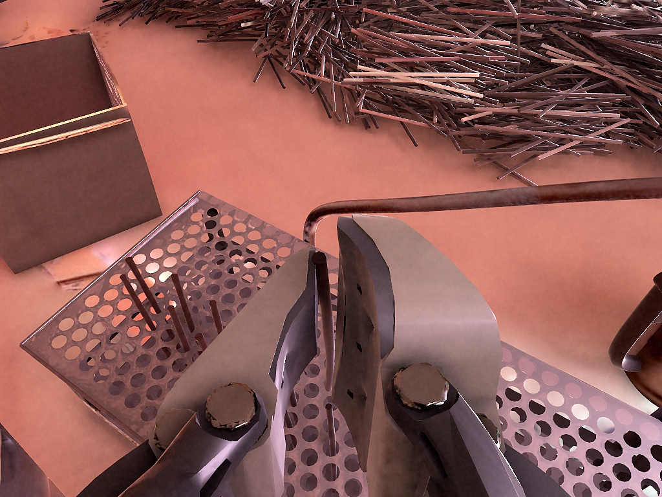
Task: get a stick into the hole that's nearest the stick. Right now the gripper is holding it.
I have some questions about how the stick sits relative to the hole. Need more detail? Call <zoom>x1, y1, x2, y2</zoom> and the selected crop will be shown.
<zoom>250, 300, 410, 460</zoom>
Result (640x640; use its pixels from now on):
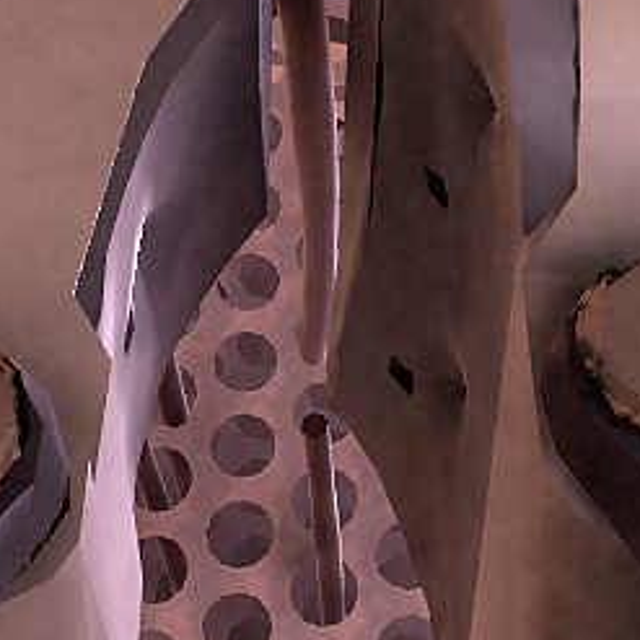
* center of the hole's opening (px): (324, 499)
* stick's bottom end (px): (314, 351)
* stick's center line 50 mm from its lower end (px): (303, 206)
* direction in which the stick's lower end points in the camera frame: [0.01, 0.47, 0.88]
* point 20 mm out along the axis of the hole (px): (320, 431)
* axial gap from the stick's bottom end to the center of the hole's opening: 43.6 mm
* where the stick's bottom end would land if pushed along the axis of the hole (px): (324, 512)

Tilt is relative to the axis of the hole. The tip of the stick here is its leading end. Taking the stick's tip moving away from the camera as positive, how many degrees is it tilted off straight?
12°

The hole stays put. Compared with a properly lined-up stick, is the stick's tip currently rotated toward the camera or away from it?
The tip is rotated 12° away from the camera.

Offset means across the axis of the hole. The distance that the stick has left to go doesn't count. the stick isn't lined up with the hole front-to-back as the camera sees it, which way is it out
forward, toward the camera

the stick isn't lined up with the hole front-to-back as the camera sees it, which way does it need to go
back, away from the camera
